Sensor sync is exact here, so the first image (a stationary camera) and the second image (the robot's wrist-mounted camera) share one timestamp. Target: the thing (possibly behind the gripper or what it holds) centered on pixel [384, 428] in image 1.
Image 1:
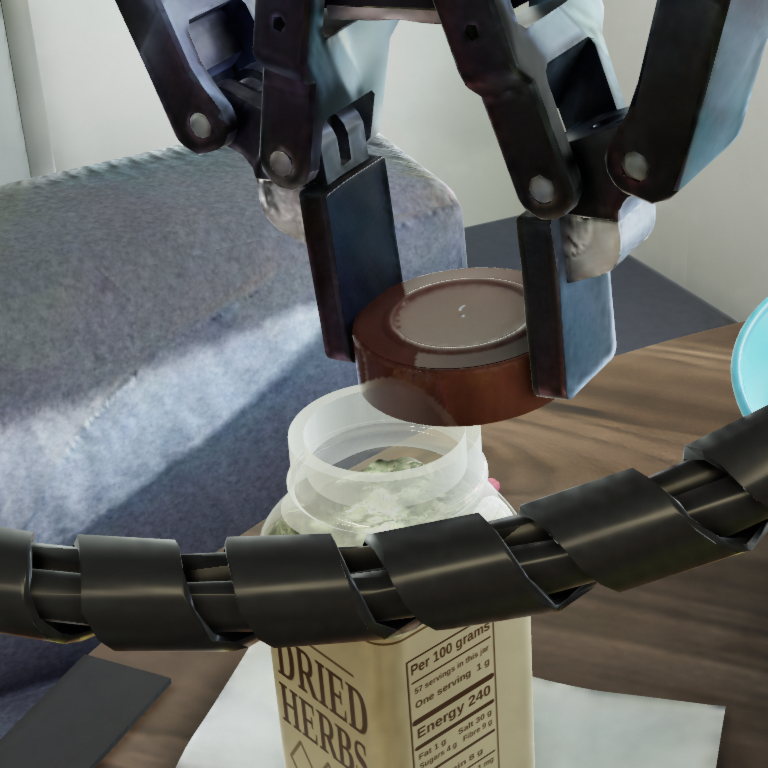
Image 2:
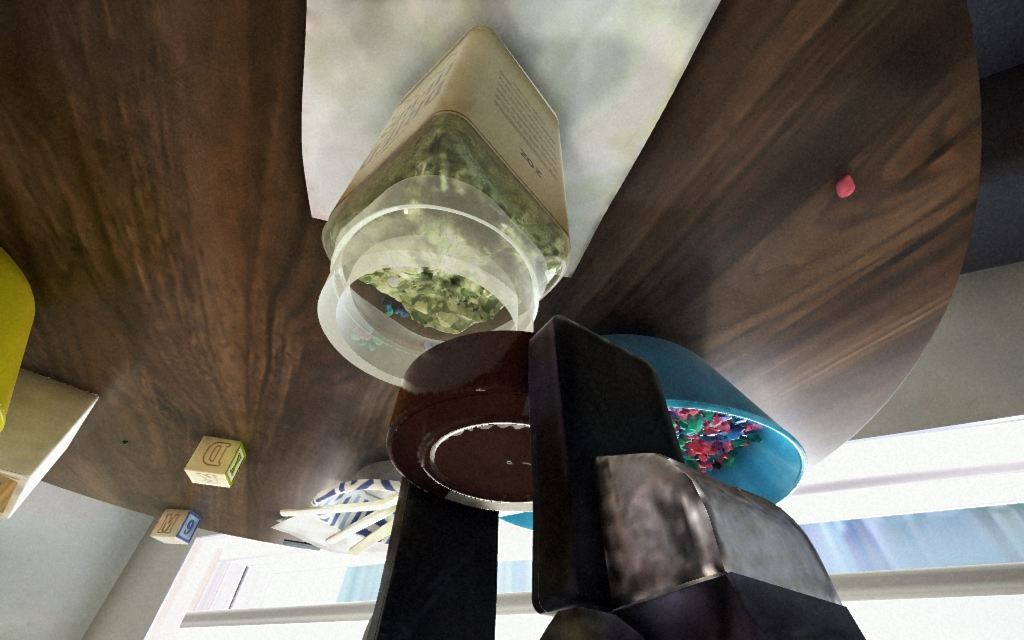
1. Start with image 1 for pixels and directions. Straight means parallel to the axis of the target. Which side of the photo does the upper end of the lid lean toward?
The left.
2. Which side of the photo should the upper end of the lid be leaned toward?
The right.
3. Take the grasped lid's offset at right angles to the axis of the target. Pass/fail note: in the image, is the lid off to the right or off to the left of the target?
Off to the right
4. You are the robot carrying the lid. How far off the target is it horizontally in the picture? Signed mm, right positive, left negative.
+17 mm
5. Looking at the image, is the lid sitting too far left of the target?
No
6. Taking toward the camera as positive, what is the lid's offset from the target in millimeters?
-15 mm
